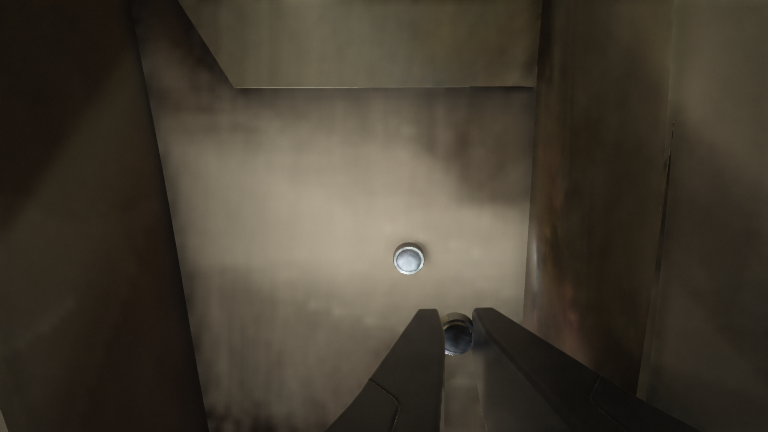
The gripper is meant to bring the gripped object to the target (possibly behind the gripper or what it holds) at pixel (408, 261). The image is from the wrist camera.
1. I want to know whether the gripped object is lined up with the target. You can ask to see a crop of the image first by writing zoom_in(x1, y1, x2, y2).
zoom_in(350, 230, 510, 390)
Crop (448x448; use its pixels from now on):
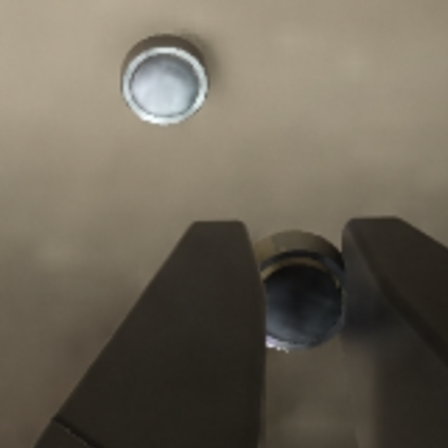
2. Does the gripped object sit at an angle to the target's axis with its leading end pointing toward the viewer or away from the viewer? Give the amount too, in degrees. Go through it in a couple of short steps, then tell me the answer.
If it were straight, the gripped object would be seen about 32° from end-on
It's seen about 29° from end-on
Its back end leans 32 - 29 = 3° toward the viewer, so its leading end points away from the viewer
So: away, 3°
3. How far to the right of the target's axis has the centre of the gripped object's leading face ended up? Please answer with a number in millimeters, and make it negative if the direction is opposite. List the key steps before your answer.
Leading end at (291, 281), target at (164, 88)
Gap along the axis ≈ 34.2 mm
Pushed straight on, it lands at (257, 94)
Its miss has a component of 91.1 px to the right
Scale that way ≈ 10.22 px/mm
Offset = 91.1 / 10.22 = 8.9 mm
So: +8.9
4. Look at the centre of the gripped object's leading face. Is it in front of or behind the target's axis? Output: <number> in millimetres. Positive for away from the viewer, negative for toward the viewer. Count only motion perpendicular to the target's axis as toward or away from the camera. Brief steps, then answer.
Leading end at (291, 281), target at (164, 88)
Gap along the axis ≈ 34.2 mm
Pushed straight on, it lands at (257, 94)
Its miss has a component of 15.2 px away from the viewer
Scale that way ≈ 9.33 px/mm
Offset = 15.2 / 9.33 = 1.6 mm
So: +1.6
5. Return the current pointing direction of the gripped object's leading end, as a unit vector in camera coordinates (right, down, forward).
[0.01, -0.26, 0.97]
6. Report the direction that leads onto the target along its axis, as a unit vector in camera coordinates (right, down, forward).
[0.03, -0.33, 0.95]
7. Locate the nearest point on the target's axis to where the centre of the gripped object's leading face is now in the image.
(171, 273)
